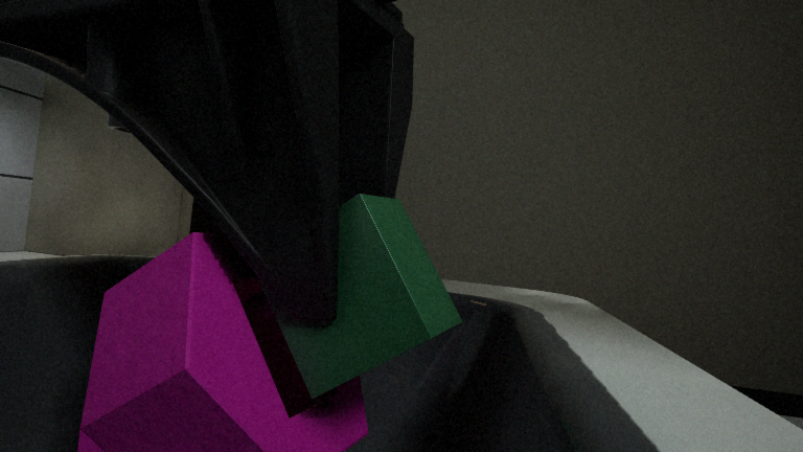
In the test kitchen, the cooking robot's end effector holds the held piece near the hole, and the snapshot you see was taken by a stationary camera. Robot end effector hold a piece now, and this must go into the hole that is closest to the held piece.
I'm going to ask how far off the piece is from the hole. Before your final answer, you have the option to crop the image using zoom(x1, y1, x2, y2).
zoom(150, 152, 450, 452)
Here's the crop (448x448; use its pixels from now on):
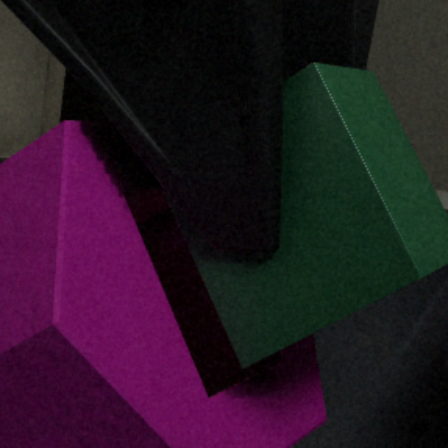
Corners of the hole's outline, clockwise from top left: (122, 191), (206, 183), (284, 360), (208, 398)
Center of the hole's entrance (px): (207, 280)
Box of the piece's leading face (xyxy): [150, 159, 311, 369]
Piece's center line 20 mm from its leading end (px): (320, 205)
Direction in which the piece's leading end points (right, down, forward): [-0.81, 0.49, 0.32]
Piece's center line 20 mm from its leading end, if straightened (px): (321, 206)
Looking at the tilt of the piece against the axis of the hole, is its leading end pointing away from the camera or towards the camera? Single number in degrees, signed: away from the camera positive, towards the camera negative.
0
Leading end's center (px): (235, 254)
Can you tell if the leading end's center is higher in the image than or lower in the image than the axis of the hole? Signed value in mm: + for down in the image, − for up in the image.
-1.7
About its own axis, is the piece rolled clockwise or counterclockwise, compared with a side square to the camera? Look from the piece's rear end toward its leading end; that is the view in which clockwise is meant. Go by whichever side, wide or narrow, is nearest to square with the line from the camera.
Clockwise
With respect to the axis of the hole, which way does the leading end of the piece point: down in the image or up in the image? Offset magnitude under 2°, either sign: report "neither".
neither
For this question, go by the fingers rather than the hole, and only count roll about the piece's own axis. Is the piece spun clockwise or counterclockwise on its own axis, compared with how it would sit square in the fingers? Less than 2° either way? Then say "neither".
neither
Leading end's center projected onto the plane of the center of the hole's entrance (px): (202, 272)
